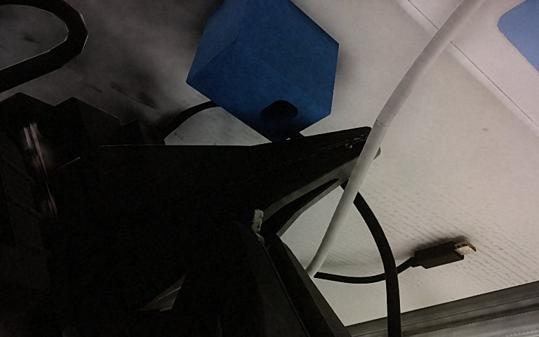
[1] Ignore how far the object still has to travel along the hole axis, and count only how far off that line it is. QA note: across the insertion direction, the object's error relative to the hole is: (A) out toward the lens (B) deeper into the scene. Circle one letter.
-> B
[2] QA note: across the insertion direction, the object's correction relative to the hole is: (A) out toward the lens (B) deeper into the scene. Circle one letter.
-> A
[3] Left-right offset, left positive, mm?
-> 1.7 mm
